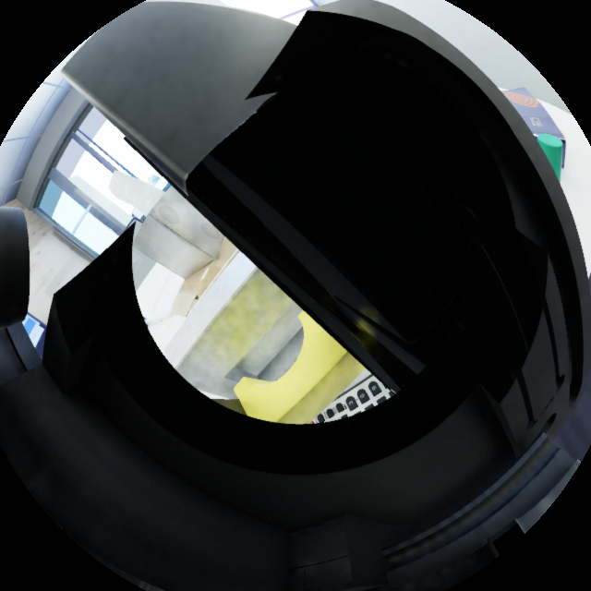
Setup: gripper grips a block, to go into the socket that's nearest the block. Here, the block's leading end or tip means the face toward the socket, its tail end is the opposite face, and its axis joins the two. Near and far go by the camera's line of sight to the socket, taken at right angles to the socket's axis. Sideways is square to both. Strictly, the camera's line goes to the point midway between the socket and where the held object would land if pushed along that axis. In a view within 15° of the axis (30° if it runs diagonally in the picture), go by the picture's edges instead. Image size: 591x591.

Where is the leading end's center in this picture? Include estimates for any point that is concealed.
[287, 354]

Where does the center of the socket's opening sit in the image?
[282, 346]

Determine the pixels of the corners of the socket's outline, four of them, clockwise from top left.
[304, 286], [335, 315], [265, 390], [223, 377]

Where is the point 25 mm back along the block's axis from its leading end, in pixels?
[315, 391]

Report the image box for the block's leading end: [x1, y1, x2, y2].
[232, 298, 339, 393]

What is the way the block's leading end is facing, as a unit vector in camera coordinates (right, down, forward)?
[-0.51, -0.52, 0.69]

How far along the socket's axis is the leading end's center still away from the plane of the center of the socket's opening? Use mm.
6.5 mm

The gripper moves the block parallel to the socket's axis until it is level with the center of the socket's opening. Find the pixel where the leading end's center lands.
[281, 346]

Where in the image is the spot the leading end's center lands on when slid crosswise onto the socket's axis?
[287, 354]

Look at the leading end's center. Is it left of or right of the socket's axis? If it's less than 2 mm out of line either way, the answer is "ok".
ok

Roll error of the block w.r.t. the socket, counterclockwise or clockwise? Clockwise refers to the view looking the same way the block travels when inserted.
counterclockwise

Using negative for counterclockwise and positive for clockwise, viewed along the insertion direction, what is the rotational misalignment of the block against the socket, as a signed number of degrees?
-4°

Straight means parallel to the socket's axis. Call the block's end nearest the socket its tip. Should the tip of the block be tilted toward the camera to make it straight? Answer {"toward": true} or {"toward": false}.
{"toward": false}

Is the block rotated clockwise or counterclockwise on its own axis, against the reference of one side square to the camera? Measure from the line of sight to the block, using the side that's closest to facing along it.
counterclockwise
